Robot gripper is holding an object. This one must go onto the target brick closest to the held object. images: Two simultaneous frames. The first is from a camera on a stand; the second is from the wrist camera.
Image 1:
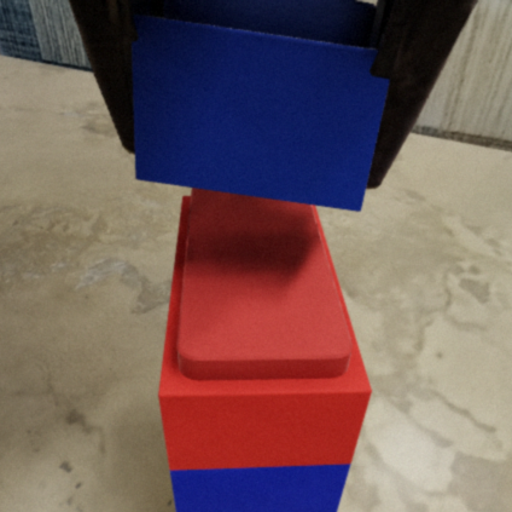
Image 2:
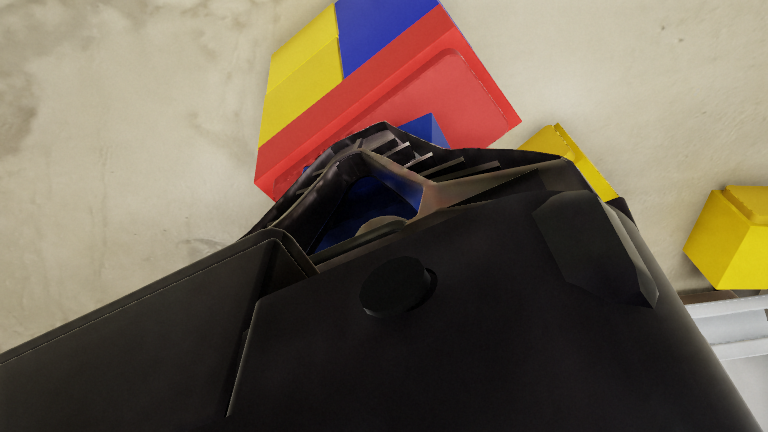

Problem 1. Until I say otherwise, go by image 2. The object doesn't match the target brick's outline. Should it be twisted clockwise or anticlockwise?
anticlockwise
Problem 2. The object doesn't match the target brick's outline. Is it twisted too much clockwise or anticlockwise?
clockwise
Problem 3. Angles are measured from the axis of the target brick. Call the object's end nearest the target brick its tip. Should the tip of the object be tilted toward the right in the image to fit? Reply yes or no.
no
